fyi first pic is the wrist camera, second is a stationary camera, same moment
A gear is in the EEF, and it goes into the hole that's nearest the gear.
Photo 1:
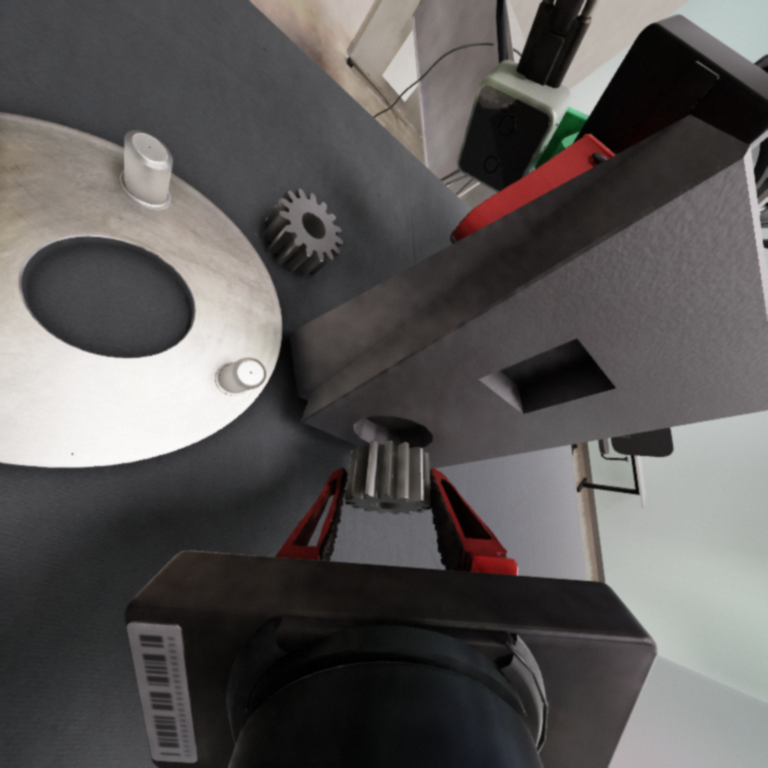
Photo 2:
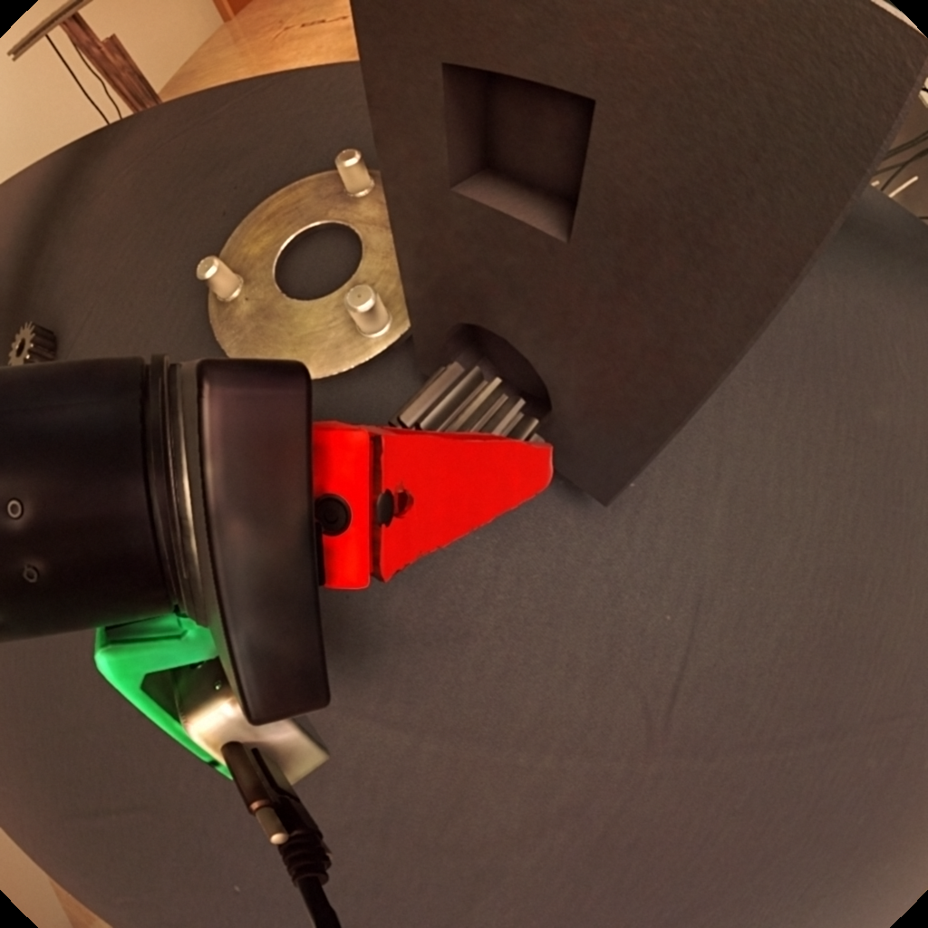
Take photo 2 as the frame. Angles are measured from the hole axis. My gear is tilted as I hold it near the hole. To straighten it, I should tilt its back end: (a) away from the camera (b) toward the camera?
a

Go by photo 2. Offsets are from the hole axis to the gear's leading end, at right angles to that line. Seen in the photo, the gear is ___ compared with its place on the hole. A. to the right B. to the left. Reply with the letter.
A

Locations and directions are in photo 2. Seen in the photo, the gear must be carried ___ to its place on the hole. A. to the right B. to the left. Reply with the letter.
B

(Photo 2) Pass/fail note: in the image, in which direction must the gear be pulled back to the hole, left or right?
Left

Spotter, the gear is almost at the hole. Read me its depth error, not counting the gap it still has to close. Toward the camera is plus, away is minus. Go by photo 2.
-3.8 mm

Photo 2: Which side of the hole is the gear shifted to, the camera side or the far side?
The far side, 3.8 mm.
